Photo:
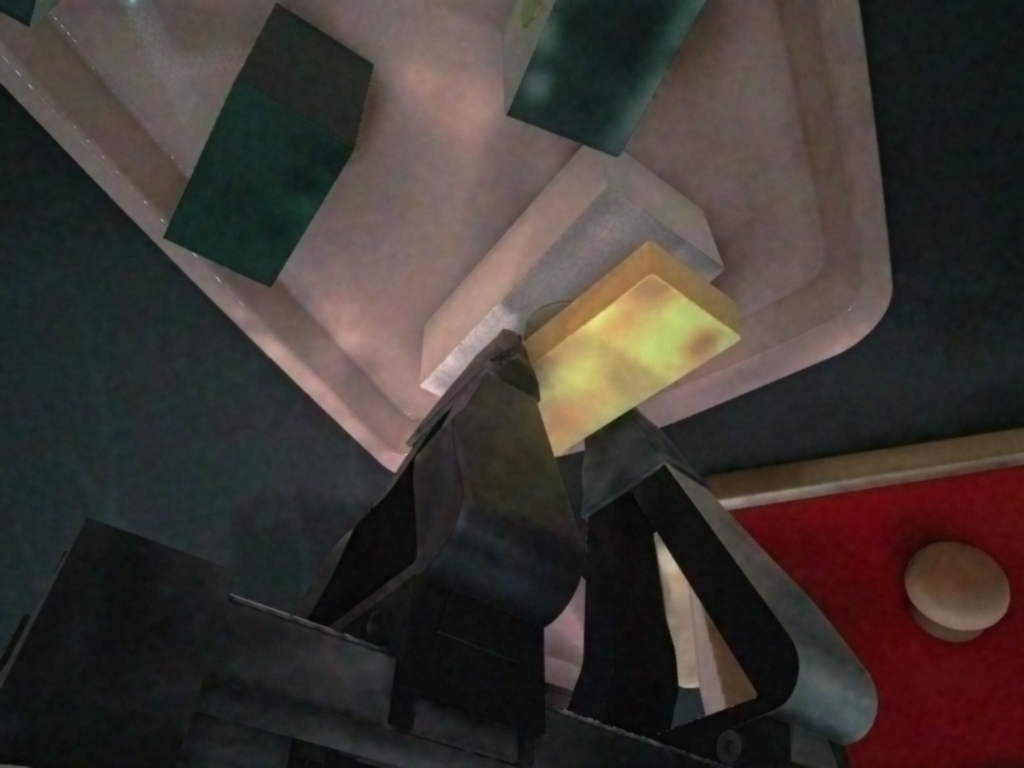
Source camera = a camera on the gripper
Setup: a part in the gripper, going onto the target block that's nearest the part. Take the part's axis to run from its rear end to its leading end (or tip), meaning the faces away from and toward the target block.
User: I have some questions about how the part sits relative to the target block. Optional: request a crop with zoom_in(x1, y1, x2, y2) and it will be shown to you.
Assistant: zoom_in(400, 180, 810, 590)
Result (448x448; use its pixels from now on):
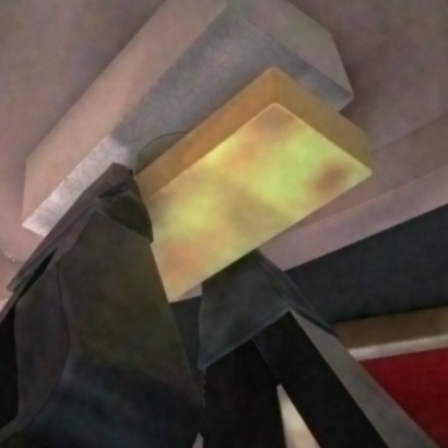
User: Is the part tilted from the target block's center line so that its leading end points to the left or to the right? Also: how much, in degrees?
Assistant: 7.2° right
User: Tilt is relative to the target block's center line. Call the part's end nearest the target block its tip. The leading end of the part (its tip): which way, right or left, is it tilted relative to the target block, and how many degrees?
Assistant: Right, 7.2°
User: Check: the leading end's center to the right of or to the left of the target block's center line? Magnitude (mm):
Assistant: 0.3 mm left
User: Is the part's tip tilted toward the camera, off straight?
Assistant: Yes.
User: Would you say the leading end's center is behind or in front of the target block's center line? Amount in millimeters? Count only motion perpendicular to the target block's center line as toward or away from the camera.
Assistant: 0.4 mm in front
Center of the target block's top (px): (178,170)
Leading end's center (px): (181,204)
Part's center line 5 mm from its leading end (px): (180,223)
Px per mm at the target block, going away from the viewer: 3.5
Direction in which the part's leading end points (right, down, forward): [0.09, -0.76, 0.64]
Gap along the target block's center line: 10.9 mm
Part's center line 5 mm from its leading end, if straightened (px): (183,222)
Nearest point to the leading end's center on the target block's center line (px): (183,206)
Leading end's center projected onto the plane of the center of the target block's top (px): (177,169)
